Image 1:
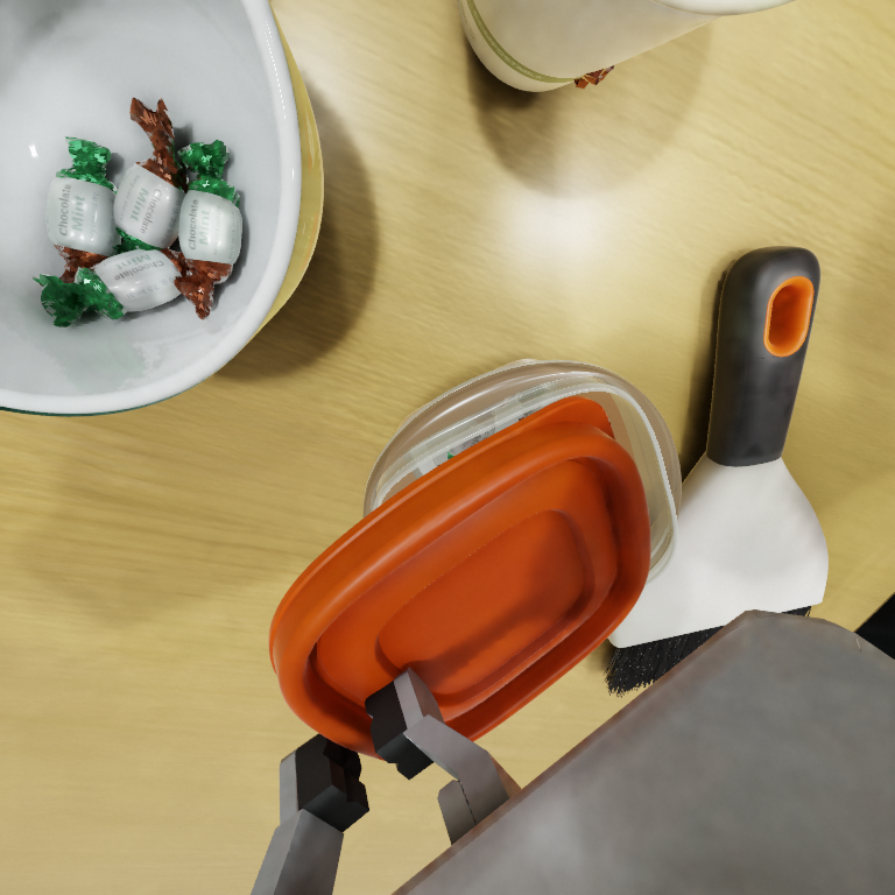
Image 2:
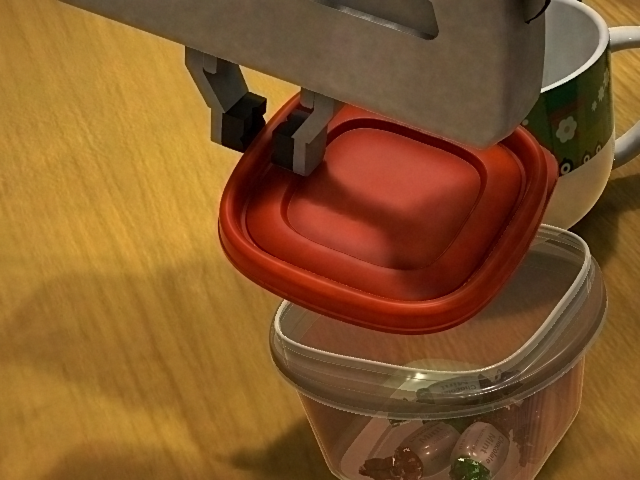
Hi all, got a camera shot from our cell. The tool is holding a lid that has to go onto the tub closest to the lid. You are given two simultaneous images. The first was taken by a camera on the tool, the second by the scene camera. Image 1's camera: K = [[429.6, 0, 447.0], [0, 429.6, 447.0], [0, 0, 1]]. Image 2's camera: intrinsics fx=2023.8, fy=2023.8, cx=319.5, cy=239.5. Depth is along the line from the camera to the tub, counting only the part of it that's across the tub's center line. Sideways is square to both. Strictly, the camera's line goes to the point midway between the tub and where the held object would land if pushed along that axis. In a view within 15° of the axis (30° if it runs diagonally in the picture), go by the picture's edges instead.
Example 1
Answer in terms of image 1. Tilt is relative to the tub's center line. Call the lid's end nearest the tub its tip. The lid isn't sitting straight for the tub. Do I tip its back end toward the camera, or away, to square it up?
Toward
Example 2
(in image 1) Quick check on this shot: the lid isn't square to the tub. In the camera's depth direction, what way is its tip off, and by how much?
Toward the camera, 11°
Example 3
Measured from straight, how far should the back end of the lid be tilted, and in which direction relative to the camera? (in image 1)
11°, toward the camera
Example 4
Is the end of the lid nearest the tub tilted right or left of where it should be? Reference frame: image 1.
left
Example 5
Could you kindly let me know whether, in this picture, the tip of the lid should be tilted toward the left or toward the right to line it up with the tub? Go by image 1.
The tip should be tilted toward the right.
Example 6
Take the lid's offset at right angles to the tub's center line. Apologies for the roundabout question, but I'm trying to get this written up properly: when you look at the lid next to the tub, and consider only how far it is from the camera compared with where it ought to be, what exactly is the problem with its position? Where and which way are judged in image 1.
It's too close to the camera
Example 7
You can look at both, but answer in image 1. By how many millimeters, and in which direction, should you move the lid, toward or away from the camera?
10.7 mm away from the camera
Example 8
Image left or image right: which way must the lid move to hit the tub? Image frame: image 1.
Image right
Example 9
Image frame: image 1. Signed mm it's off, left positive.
21.6 mm
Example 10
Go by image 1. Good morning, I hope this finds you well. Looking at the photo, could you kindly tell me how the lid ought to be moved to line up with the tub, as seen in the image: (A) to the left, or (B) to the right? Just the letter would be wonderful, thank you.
B
